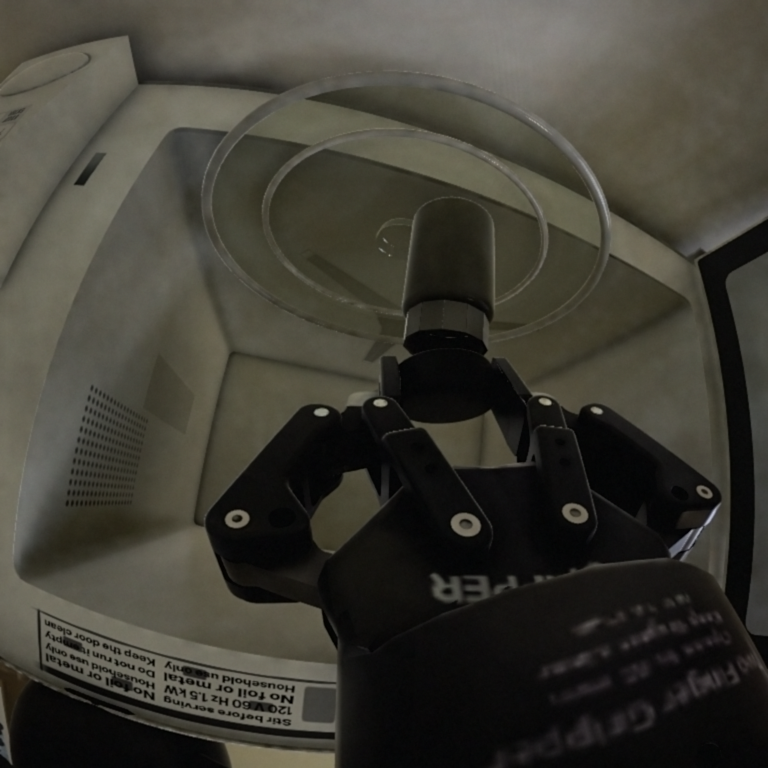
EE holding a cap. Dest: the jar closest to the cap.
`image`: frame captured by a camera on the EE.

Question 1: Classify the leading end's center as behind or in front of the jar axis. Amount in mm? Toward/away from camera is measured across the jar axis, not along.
behind, 4 mm
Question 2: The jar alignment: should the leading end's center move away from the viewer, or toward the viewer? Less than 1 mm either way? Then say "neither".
toward
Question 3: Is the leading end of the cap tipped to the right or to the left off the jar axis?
left
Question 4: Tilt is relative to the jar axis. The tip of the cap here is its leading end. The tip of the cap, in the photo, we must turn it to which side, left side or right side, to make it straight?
right
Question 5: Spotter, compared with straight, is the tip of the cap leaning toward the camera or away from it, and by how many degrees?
Away from the camera, 6.3°
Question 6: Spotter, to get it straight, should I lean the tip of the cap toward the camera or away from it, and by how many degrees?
Toward the camera, 6.3°
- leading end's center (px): [443, 371]
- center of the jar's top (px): [445, 348]
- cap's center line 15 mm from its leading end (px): [445, 403]
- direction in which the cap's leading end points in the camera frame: [0.00, -0.90, 0.43]
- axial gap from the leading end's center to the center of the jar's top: 9 mm
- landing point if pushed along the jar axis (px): [444, 351]
